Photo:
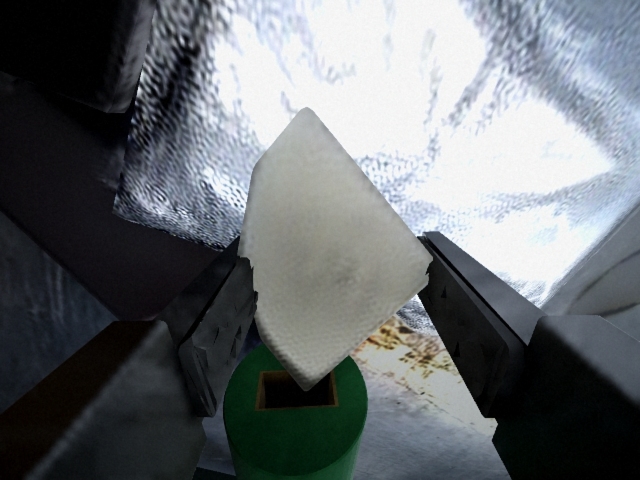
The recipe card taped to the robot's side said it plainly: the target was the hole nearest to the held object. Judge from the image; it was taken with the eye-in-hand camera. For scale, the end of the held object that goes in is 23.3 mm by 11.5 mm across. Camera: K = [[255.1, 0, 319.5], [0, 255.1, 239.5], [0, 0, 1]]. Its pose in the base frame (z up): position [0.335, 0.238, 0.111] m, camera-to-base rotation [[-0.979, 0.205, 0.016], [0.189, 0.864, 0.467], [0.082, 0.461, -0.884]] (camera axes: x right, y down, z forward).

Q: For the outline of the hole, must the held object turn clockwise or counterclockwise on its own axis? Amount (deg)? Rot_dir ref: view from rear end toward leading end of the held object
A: 7 degrees counterclockwise
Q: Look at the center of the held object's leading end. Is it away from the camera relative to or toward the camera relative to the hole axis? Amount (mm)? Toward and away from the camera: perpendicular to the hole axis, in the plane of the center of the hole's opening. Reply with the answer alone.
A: 0 mm
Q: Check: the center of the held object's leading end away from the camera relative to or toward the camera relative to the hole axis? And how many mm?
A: 0 mm
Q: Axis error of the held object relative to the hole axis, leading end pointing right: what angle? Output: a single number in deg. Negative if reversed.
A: -1
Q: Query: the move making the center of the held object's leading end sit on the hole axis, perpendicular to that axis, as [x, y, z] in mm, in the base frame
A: [3.2, -0.8, -0.5]
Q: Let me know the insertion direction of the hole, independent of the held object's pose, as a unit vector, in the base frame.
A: [0.23, 0.97, 0.00]
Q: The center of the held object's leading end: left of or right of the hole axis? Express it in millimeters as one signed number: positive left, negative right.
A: -3
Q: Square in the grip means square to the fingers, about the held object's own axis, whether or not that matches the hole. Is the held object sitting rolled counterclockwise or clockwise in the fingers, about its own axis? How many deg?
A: 0 degrees
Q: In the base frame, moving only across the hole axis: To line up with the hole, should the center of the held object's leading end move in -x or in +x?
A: +x
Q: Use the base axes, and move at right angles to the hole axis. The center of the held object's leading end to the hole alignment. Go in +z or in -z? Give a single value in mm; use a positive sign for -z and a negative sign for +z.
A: 1
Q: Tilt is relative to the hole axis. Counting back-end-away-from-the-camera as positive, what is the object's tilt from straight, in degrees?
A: 4 degrees
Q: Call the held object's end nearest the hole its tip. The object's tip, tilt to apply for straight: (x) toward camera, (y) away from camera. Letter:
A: y
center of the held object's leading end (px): (307, 374)
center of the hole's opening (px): (297, 387)
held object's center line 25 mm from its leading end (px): (310, 313)
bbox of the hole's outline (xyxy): [258, 369, 334, 409]
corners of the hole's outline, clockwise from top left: (263, 372), (330, 369), (334, 404), (258, 409)
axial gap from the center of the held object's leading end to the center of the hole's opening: 7 mm
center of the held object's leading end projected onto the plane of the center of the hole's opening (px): (306, 388)
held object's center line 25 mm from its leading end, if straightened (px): (309, 317)
